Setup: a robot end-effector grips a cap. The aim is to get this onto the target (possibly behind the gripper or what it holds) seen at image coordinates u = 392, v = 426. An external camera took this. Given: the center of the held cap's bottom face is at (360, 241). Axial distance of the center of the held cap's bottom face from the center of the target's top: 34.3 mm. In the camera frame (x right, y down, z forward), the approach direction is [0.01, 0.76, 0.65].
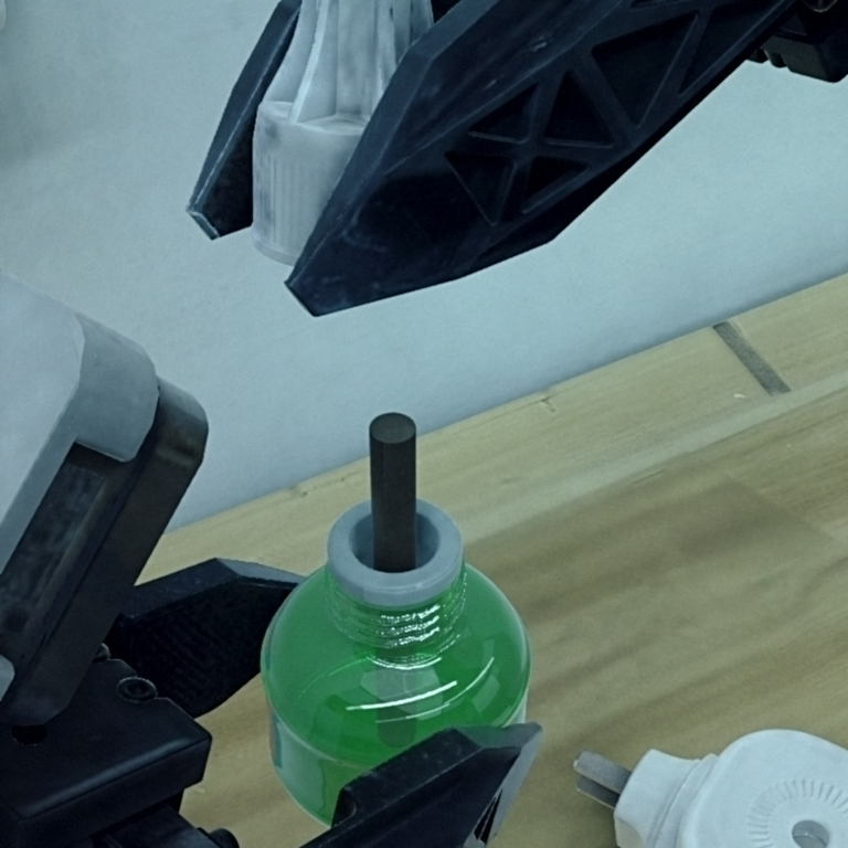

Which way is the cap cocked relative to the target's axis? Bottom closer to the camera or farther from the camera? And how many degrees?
16° closer
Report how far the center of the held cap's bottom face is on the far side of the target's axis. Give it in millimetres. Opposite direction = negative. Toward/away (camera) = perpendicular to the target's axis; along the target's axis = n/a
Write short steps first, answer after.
Bottom at (360, 241), target at (392, 426)
Gap along the axis ≈ 34.3 mm
Pushed straight on, it lands at (368, 441)
Its miss has a component of 14.8 px closer to the camera
Scale that way ≈ 4.52 px/mm
Offset = 14.8 / 4.52 = 3.3 mm
Answer: -3.3
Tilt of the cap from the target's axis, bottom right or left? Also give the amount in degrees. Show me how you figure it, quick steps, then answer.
Bottom at (360, 241)
20 mm back along its center line: (364, 85)
If it were straight, that would be at (354, 101)
The difference has a component of 10.2 px right
At about 8.23 px/mm, that's 10.2 / 8.23 = 1.2 mm
Its upper end leans asin(1.2 / 20) = 3° that way, so its bottom points left
Answer: 3° left
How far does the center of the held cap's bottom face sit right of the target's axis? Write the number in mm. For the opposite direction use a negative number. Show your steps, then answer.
Bottom at (360, 241), target at (392, 426)
Gap along the axis ≈ 34.3 mm
Pushed straight on, it lands at (368, 441)
Its miss has a component of 24.7 px left
Scale that way ≈ 6.93 px/mm
Offset = 24.7 / 6.93 = 3.6 mm
Answer: -3.6
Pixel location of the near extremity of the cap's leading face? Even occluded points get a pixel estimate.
(362, 276)
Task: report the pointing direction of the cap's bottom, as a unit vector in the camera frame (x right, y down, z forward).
[-0.04, 0.91, 0.41]
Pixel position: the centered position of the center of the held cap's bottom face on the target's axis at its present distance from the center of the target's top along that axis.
(387, 226)
